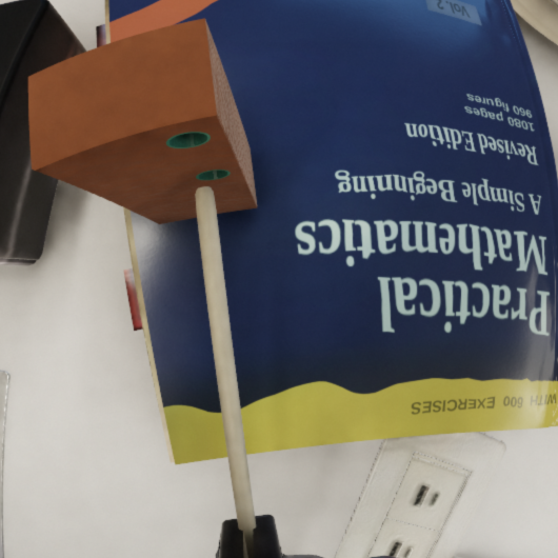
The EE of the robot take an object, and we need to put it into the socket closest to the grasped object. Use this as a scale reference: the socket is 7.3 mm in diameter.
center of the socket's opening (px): [213, 175]
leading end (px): [203, 188]
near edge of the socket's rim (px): [212, 170]
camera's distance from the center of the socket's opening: 11.4 cm
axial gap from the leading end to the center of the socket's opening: 4 mm
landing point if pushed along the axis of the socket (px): [201, 173]
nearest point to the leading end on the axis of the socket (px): [214, 189]
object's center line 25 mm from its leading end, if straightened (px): [215, 283]
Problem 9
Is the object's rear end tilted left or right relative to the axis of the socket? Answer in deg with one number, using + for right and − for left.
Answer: -1
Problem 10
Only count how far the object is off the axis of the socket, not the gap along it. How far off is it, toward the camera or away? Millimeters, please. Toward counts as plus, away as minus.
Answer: +3 mm
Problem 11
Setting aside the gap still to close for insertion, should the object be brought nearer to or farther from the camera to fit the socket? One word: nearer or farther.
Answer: farther
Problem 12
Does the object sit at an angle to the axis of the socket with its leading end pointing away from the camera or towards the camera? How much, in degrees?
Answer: 1° away
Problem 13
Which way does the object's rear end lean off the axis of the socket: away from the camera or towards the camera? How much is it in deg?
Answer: 1° towards
